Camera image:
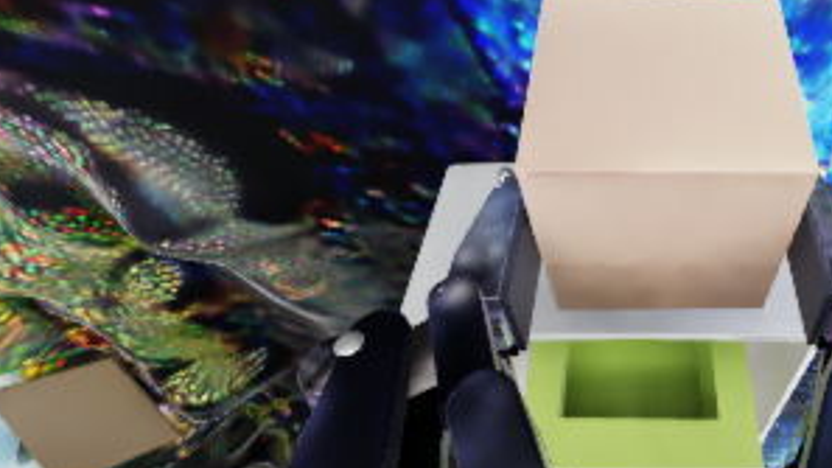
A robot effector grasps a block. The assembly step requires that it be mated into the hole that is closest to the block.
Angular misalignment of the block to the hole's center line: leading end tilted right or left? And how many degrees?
4° right
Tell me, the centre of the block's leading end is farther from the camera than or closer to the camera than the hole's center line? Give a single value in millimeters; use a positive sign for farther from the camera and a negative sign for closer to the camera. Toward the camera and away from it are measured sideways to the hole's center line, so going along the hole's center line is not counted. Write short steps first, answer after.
Leading end at [659, 224], hole at [639, 347]
Gap along the axis ≈ 72.6 mm
Pushed straight in, it lands at [638, 346]
Its miss has a component of 0.9 px farther from the camera
Scale that way ≈ 2.09 px/mm
Offset = 0.9 / 2.09 = 0.4 mm
=> 0.4
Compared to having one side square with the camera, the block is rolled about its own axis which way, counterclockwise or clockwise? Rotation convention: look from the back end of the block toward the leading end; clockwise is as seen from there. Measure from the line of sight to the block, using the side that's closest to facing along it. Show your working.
Across its leading end, its midline runs from [564, 225] to [751, 224]
Square to the camera, that would run from [565, 220] to [752, 229]
So it's rolled about 3° counterclockwise
=> counterclockwise
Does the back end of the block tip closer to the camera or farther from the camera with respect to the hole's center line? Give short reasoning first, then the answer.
Leading end at [659, 224]
50 mm back along its center line: [664, 99]
If it were straight, that would be at [682, 81]
The difference has a component of 17.8 px closer to the camera
At about 2.3 px/mm, that's 17.8 / 2.3 = 7.7 mm
Its back end leans asin(7.7 / 50) = 9° that way, so its leading end points farther from the camera
=> closer
